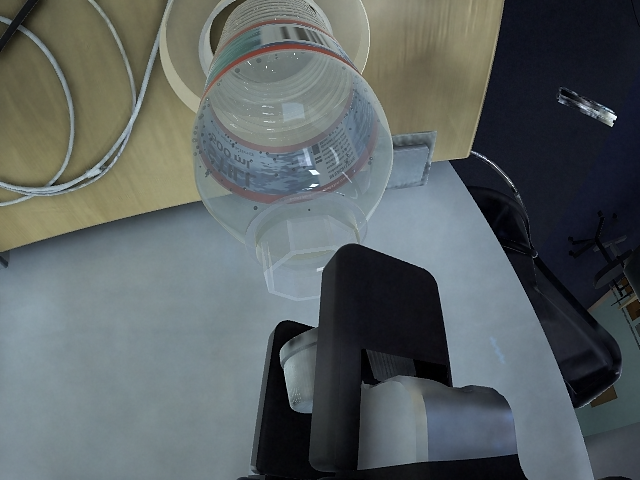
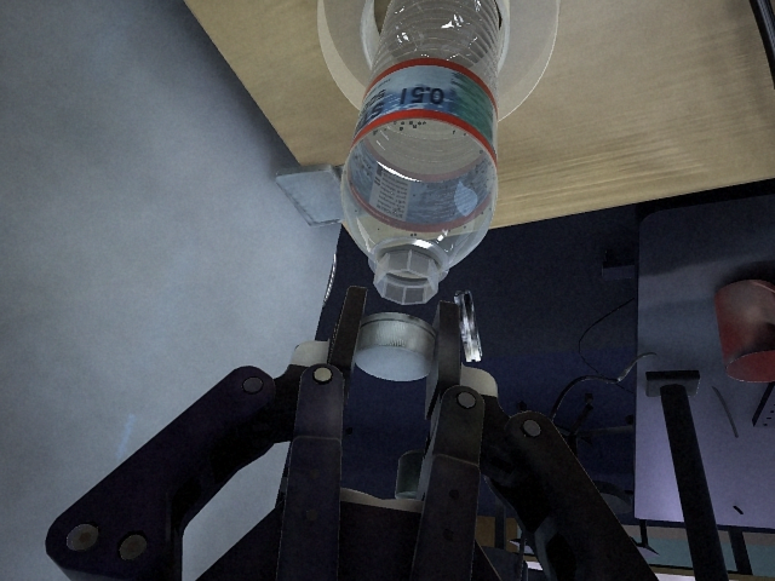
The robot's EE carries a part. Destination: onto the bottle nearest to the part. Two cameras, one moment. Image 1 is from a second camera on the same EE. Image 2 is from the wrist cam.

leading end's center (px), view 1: (347, 344)
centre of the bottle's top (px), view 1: (313, 276)
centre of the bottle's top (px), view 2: (405, 287)
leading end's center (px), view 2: (397, 333)
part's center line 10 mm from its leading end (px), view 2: (393, 359)
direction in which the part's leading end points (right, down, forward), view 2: [0.13, -0.82, 0.56]
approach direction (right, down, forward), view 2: [0.13, -0.82, 0.56]
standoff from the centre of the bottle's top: 1.64 cm
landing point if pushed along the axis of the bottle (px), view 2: (402, 295)
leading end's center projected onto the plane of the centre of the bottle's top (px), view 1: (332, 279)
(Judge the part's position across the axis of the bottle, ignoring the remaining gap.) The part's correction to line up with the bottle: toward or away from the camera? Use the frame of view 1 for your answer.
Toward
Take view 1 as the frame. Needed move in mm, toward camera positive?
3.0 mm
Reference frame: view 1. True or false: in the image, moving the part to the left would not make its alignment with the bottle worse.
True
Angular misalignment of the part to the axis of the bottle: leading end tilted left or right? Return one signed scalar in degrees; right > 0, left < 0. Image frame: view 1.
0.0
